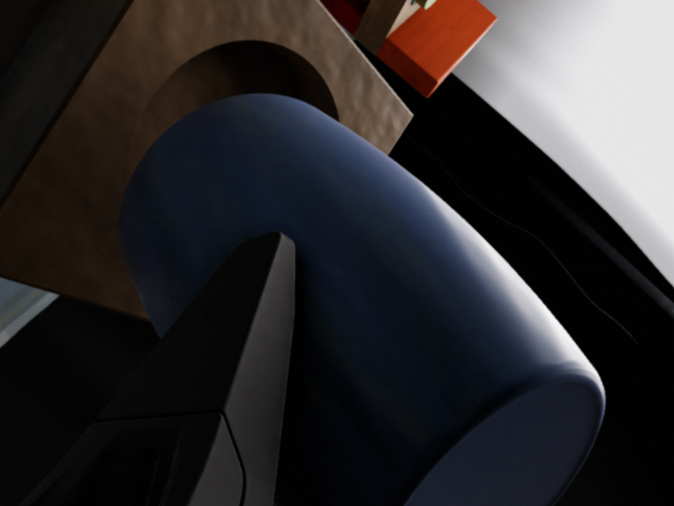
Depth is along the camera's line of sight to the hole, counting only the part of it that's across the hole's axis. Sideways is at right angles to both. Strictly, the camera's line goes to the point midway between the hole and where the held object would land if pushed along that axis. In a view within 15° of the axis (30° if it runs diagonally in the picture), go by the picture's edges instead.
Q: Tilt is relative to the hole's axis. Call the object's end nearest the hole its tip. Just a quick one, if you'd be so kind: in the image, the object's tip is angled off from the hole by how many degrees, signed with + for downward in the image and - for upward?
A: -6°
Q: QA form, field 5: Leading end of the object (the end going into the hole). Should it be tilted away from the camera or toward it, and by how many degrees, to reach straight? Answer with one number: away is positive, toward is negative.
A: -8°
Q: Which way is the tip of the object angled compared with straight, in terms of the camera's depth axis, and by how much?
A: Away from the camera, 8°
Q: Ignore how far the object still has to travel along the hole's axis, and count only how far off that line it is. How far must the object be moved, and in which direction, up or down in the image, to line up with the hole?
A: 12.7 mm up
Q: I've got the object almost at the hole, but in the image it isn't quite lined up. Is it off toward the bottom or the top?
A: bottom
